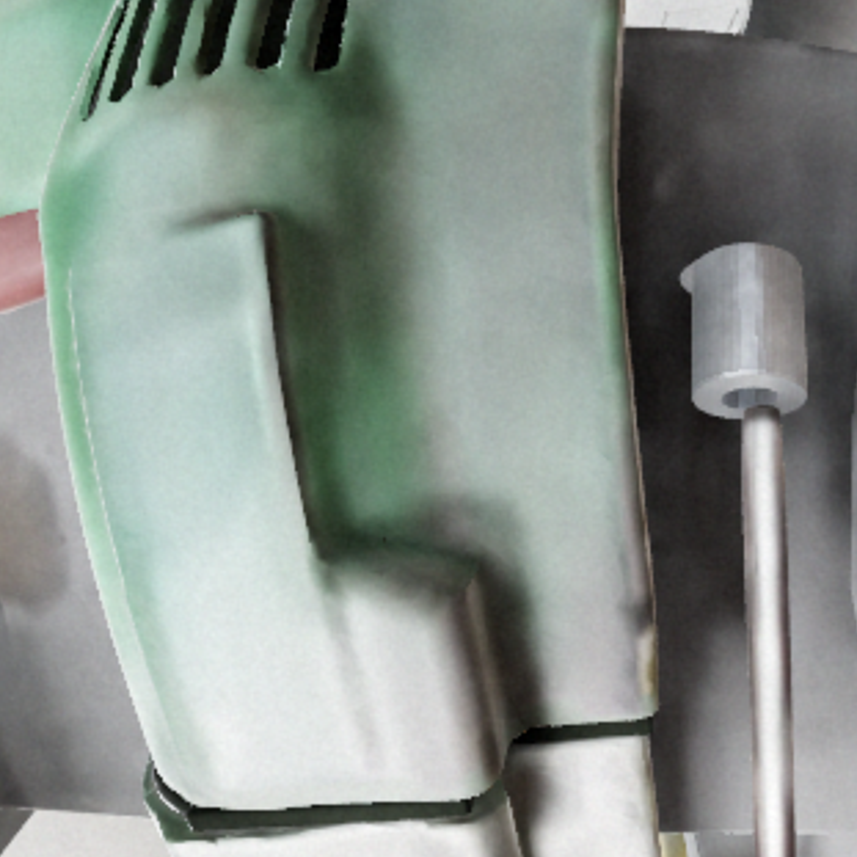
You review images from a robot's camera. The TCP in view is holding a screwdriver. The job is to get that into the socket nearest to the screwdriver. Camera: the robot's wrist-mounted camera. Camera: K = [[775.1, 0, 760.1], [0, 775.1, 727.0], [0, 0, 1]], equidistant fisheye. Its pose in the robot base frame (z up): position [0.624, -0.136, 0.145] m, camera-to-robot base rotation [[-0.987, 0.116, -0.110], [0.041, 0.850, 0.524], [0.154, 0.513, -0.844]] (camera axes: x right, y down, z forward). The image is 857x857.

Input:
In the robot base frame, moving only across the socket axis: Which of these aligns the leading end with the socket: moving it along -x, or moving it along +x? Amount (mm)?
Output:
+x, 1.7 mm

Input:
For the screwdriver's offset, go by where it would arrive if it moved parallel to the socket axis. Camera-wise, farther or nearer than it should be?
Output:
Farther

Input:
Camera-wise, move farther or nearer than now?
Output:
Nearer
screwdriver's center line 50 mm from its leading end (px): (771, 777)

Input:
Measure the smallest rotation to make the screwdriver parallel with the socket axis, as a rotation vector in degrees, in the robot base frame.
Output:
[8, 0, -1]
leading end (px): (761, 407)
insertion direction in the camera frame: [-0.02, -1.00, -0.01]

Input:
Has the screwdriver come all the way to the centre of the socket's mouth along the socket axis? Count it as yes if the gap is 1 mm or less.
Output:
yes
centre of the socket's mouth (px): (749, 398)

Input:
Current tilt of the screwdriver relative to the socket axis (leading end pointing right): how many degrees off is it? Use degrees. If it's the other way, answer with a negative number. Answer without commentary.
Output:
0

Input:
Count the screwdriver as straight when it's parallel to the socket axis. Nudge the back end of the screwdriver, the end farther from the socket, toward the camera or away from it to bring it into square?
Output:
Toward the camera

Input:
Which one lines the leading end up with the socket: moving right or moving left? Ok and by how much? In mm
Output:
left, 1.5 mm

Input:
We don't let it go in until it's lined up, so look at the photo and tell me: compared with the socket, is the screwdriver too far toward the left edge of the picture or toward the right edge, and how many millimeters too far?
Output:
Toward the right edge, 1.5 mm
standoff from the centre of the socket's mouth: 0.6 mm
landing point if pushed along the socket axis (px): (761, 403)
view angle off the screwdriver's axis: 75 degrees
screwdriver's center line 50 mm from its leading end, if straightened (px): (770, 785)

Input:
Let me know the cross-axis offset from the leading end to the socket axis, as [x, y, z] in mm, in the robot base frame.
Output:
[1.7, -1.0, 1.3]
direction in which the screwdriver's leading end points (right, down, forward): [-0.03, -0.99, -0.15]
